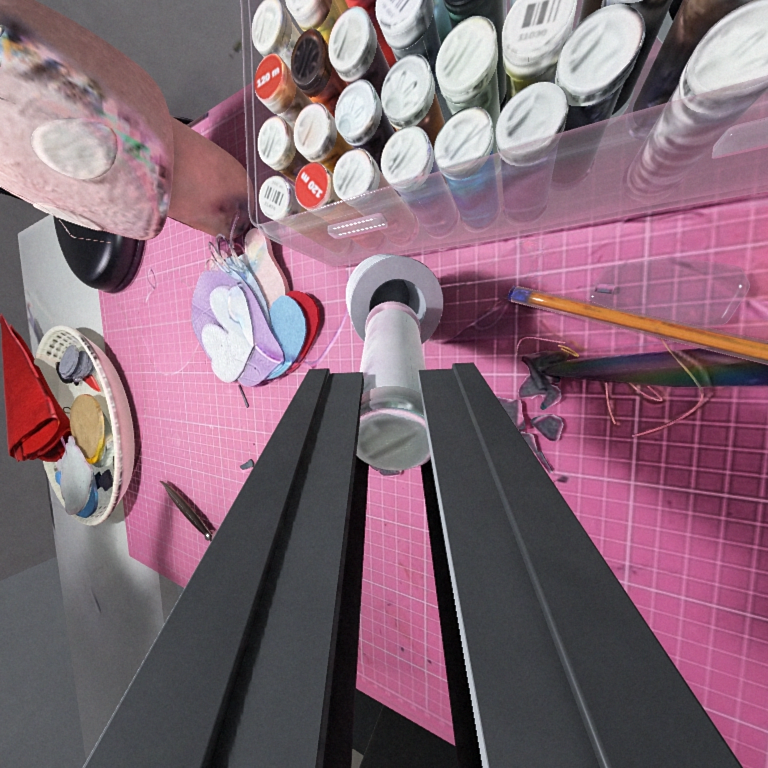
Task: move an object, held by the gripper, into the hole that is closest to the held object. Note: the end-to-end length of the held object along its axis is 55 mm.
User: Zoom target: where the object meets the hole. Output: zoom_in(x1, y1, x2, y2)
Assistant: zoom_in(320, 220, 570, 470)
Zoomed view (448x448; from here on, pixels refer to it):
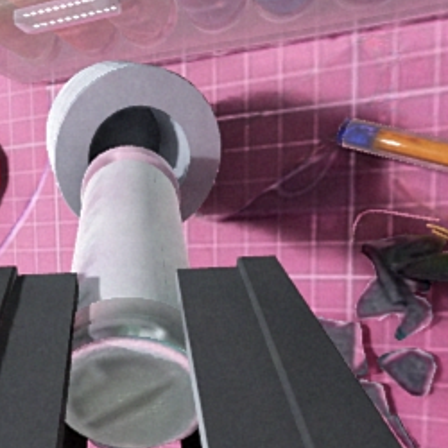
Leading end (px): (130, 191)
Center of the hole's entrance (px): (139, 159)
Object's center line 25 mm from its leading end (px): (129, 253)
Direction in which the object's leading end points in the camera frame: [0.03, -0.57, 0.82]
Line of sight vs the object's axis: 23 degrees
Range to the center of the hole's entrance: 10.7 cm
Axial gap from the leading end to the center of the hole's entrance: 5 mm
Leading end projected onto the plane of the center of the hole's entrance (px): (126, 186)
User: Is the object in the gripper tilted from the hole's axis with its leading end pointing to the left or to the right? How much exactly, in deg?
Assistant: 12 degrees right
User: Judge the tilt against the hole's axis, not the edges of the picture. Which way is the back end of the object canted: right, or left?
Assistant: It's canted left.
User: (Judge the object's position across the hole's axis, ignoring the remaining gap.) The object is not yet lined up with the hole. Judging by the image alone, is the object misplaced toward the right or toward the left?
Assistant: Toward the left
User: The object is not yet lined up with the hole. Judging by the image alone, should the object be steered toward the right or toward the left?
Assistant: Toward the right
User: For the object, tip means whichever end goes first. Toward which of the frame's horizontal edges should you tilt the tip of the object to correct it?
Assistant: Toward the bottom edge
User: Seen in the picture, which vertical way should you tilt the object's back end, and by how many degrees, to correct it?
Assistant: Up, 8°
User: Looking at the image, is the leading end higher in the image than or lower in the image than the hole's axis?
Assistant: Lower
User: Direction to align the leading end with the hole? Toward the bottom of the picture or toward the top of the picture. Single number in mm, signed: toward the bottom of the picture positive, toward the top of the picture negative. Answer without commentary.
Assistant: -5
